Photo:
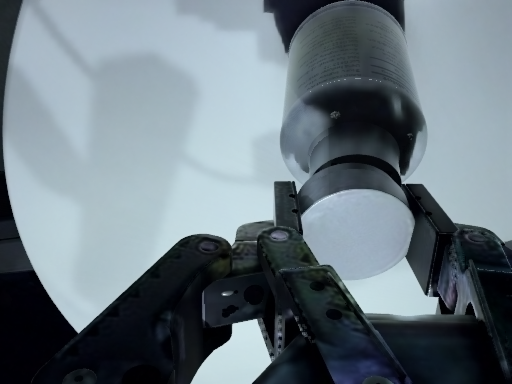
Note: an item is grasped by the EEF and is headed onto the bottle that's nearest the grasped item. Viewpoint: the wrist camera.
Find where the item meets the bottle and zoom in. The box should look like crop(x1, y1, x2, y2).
crop(260, 50, 480, 270)
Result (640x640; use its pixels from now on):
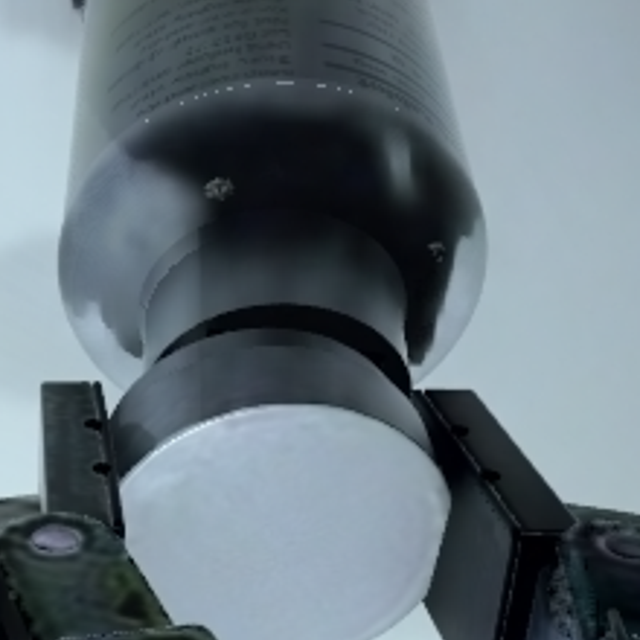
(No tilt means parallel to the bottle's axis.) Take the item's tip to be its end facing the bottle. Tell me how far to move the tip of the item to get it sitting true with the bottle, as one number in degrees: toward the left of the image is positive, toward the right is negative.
-6°
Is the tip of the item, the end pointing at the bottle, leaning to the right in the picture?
No
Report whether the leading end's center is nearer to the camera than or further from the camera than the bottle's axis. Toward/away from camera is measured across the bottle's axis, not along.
Further
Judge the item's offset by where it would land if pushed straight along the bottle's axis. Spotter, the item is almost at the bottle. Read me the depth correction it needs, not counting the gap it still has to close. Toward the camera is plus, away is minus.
+2.7 mm
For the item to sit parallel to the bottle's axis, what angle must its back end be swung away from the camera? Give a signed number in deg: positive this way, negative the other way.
8
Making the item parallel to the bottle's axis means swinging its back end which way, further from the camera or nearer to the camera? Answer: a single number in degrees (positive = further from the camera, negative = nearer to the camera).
8
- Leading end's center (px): [252, 456]
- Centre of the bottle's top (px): [275, 404]
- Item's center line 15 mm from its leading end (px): [271, 538]
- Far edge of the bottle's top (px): [279, 492]
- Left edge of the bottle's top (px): [141, 411]
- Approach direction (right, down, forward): [0.10, -0.71, 0.70]
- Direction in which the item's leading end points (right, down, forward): [0.01, -0.59, 0.81]
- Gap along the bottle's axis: 6.0 mm
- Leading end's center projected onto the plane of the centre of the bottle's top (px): [250, 420]
